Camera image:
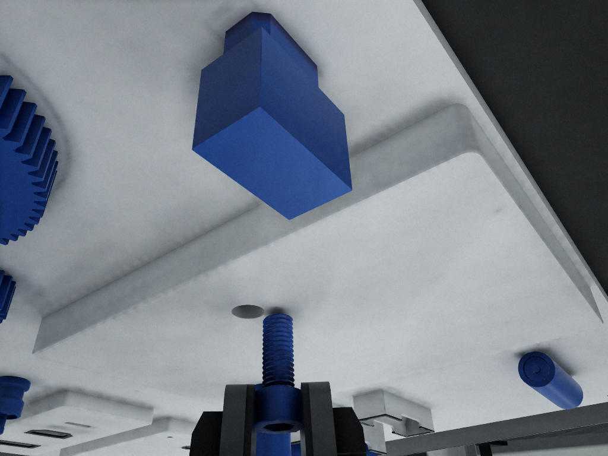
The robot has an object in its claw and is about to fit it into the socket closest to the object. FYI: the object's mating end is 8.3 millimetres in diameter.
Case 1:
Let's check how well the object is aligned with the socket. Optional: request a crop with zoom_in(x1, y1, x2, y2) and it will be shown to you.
zoom_in(200, 260, 370, 430)
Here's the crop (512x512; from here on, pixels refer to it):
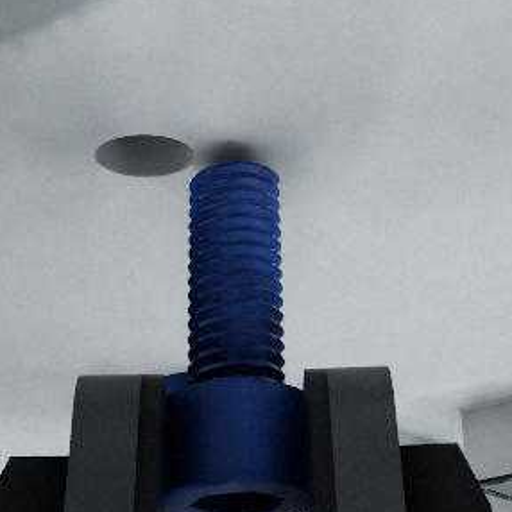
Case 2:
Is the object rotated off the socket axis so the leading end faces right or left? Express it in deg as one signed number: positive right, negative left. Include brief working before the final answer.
Leading end at [234, 179]
20 mm back along its center line: [233, 397]
If it were straight, that would be at [235, 399]
The difference has a component of 2.0 px left
At about 11.92 px/mm, that's 2.0 / 11.92 = 0.2 mm
Its back end leans asin(0.2 / 20) = 1° that way, so its leading end points right
=> 1
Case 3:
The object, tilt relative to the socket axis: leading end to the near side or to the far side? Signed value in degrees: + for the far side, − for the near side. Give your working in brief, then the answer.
If it were straight, the object would be seen about 66° from end-on
It's seen about 64° from end-on
Its back end leans 66 - 64 = 2° to the near side, so its leading end points to the far side
=> 2
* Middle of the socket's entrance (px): [144, 157]
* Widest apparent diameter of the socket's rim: 98 px
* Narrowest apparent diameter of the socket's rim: 41 px
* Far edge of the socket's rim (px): [145, 177]
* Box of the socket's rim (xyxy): [95, 136, 193, 177]
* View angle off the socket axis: 65 degrees
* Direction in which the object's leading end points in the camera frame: [-0.03, -0.80, 0.59]
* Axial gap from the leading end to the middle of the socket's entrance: 2.3 mm
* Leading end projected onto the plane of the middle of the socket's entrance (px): [234, 155]
